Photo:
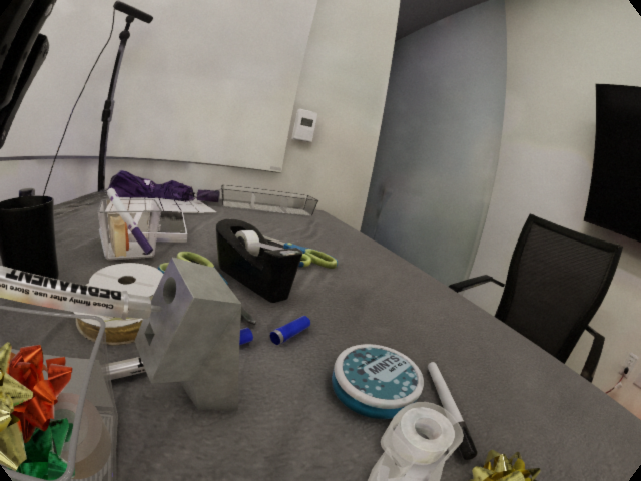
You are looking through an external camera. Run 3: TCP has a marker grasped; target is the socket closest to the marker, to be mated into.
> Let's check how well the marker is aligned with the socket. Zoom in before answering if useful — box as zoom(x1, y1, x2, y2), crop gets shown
zoom(100, 240, 220, 360)
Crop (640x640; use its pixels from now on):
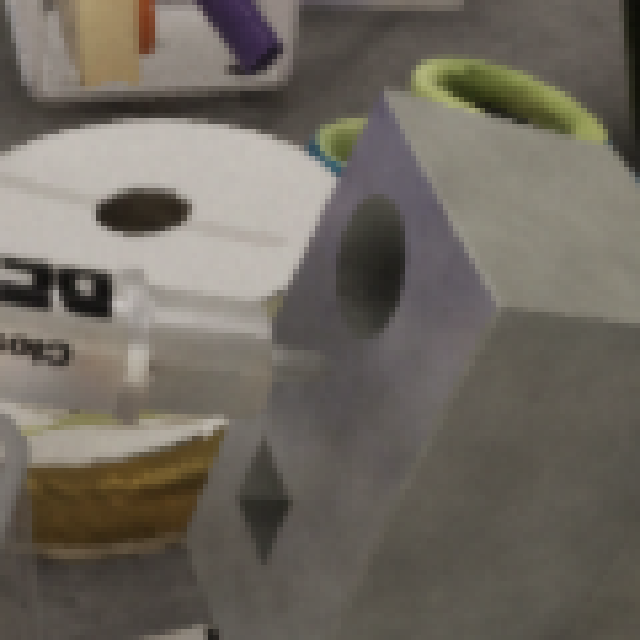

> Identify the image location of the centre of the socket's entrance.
[369, 266]

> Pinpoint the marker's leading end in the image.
[328, 368]

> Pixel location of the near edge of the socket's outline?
[405, 269]

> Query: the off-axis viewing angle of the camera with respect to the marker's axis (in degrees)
66.0

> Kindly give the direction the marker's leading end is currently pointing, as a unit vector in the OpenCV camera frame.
[0.54, 0.23, 0.81]

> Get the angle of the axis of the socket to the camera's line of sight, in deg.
60.7

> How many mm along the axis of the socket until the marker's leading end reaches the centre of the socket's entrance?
1.9 mm

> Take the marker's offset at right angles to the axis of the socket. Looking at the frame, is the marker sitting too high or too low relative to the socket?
Too low

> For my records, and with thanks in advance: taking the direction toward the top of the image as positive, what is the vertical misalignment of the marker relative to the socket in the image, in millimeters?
-10.4 mm

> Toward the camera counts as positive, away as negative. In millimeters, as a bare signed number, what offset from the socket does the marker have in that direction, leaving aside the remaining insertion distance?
-3.2

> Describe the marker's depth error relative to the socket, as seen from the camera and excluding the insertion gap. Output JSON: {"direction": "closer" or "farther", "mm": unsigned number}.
{"direction": "farther", "mm": 3.2}

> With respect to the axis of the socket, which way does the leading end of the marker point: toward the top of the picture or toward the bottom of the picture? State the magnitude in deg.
1.3° up
